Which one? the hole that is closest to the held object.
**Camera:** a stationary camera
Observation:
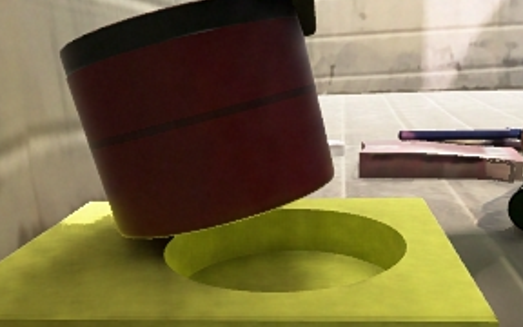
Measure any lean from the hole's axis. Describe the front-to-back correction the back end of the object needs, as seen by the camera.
Leaning toward the camera

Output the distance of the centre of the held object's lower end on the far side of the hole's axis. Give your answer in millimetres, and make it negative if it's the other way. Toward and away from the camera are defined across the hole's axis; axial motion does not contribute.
12.5

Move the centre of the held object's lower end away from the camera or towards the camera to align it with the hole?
Towards

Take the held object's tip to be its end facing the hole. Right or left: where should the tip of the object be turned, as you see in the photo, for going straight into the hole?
left

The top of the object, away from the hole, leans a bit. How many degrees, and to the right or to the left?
12° to the left

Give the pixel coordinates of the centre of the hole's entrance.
[285, 242]

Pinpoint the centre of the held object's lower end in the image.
[228, 201]

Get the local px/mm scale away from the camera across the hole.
1.2

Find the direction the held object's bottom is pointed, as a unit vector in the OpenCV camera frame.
[0.24, 0.94, 0.26]

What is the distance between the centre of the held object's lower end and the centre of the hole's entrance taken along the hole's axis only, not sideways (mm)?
9.4

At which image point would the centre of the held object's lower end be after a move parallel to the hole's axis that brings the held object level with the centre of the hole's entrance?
[230, 231]
